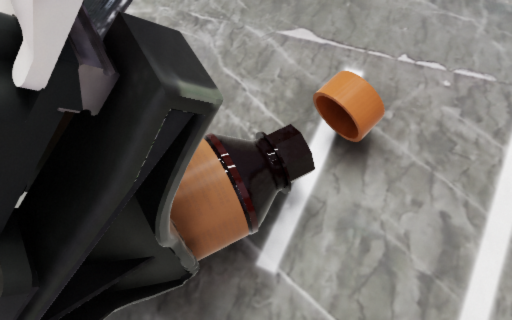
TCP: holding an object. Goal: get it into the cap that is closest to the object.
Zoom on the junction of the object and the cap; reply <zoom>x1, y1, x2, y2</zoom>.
<zoom>130, 40, 410, 320</zoom>
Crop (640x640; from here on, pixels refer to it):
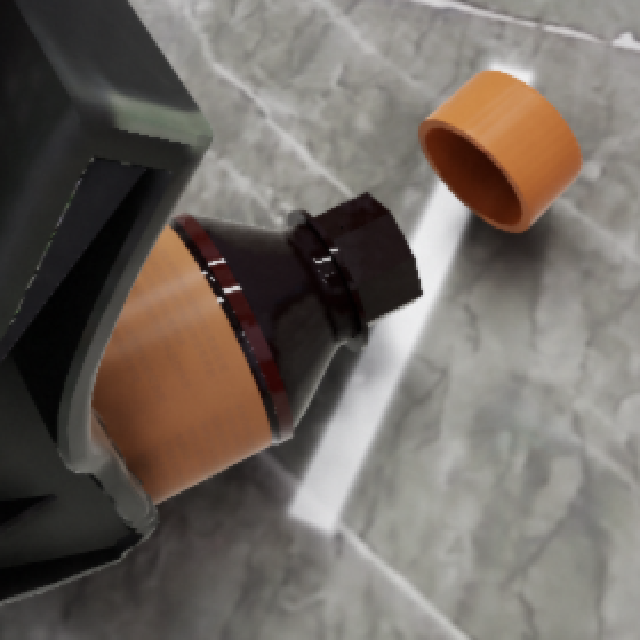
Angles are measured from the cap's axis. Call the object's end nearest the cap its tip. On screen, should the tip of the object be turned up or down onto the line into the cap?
up
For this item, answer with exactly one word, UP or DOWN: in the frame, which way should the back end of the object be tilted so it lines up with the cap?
DOWN
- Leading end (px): x=390, y=248
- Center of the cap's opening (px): x=472, y=177
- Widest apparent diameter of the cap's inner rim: 130 px
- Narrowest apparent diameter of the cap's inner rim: 48 px
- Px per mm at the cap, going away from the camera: 2.0
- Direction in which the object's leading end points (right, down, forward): [0.88, -0.42, 0.22]
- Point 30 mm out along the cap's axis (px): x=360, y=283
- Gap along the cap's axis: 22 mm
